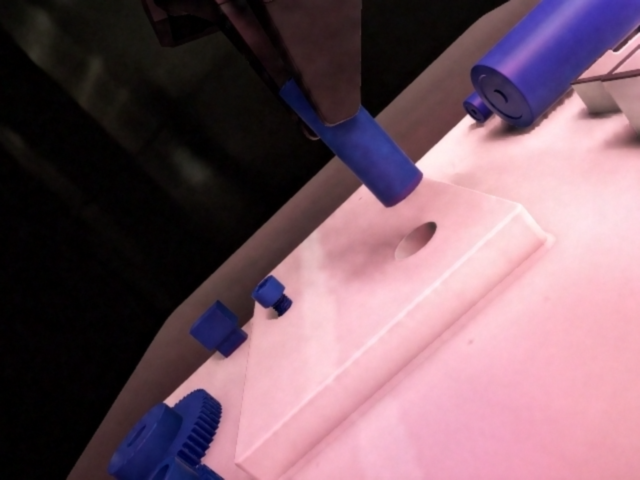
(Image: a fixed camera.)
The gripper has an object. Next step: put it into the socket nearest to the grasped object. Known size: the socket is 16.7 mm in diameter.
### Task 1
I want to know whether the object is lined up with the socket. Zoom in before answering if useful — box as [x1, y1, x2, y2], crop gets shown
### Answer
[260, 100, 470, 310]
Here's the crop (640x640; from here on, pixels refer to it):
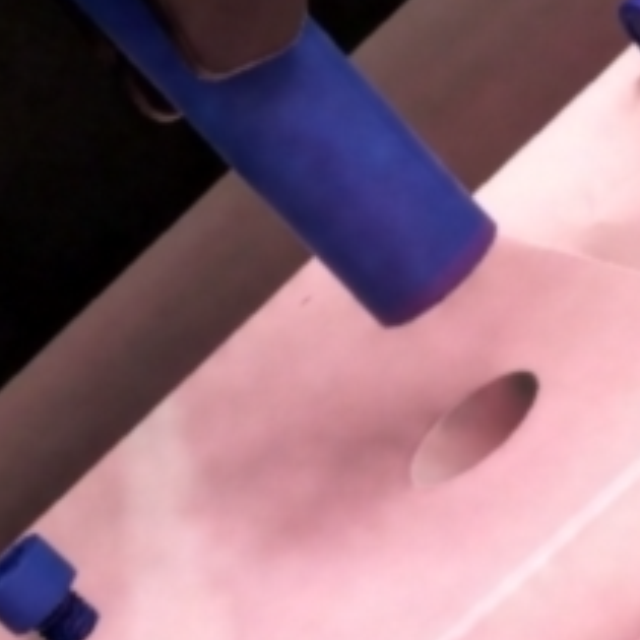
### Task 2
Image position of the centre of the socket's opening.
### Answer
[472, 426]
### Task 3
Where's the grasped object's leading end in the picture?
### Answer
[440, 278]
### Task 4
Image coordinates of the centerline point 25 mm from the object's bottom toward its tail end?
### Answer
[280, 104]
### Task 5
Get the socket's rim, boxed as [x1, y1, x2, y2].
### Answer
[411, 370, 537, 483]
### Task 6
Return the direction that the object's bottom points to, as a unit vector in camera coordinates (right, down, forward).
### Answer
[0.70, 0.69, 0.20]
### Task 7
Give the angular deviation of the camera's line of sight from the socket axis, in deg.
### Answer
67.9°
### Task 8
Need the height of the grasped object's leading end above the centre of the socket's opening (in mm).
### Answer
14 mm
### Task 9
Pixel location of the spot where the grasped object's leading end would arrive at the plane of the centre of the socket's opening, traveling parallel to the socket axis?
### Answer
[522, 369]
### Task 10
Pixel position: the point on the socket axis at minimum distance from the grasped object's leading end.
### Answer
[388, 335]
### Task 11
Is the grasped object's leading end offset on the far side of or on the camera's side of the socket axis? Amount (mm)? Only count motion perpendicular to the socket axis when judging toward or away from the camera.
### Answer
far side, 3 mm
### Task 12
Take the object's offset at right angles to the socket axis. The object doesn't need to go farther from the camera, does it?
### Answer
No, it doesn't.
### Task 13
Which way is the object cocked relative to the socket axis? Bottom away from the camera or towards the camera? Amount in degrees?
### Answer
towards, 1.8°
